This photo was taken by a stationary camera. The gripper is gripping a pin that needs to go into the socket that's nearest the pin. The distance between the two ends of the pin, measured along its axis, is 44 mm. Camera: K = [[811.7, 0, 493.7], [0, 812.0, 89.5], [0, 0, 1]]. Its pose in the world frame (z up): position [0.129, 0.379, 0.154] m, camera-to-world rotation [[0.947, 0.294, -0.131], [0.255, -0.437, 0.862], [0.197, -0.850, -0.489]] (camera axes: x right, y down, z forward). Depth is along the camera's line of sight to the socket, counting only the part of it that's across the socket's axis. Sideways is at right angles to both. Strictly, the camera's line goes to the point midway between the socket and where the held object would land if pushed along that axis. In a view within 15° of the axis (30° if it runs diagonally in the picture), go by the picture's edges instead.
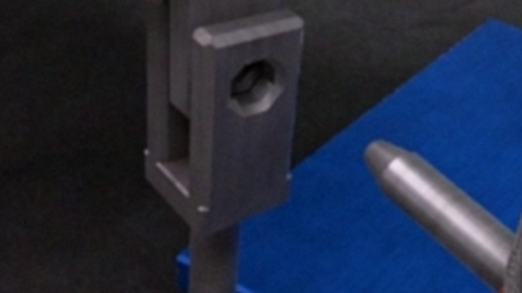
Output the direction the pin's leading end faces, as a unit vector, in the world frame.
[-0.88, 0.47, 0.04]

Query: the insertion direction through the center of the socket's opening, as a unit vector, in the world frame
[-0.88, 0.47, 0.03]

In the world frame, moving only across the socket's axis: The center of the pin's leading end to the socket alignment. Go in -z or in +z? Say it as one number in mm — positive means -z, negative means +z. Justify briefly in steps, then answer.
Move down in the image ≈ 2.7 mm, along [-0.36, -0.64, -0.68]
Move away from the camera ≈ -2.2 mm, along [0.30, 0.61, -0.73]
z: 2.7 × -0.68 + -2.2 × -0.73 = -0.2 mm
Final answer: 0.2

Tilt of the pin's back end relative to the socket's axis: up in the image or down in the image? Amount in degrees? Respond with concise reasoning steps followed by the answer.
Leading end at (372, 150)
10 mm back along its center line: (439, 207)
If it were straight, that would be at (439, 206)
The difference has a component of 0.7 px down in the image
At about 10.74 px/mm, that's 0.7 / 10.74 = 0.1 mm
Its back end leans asin(0.1 / 10) = 1° that way, so its leading end points up in the image
Final answer: down, 1 deg

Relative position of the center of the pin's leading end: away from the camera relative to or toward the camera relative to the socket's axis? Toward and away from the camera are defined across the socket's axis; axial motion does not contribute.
away

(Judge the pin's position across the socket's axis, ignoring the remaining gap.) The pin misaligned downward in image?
No

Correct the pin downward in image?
Yes

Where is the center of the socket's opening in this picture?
(257, 86)

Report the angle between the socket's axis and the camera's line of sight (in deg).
47 deg

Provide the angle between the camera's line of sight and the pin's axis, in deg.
56 deg

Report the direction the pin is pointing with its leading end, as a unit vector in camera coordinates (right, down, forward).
[-0.71, -0.50, 0.50]

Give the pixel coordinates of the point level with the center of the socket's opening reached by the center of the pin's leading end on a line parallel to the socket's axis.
(284, 76)

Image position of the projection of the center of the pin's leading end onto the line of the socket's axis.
(344, 162)
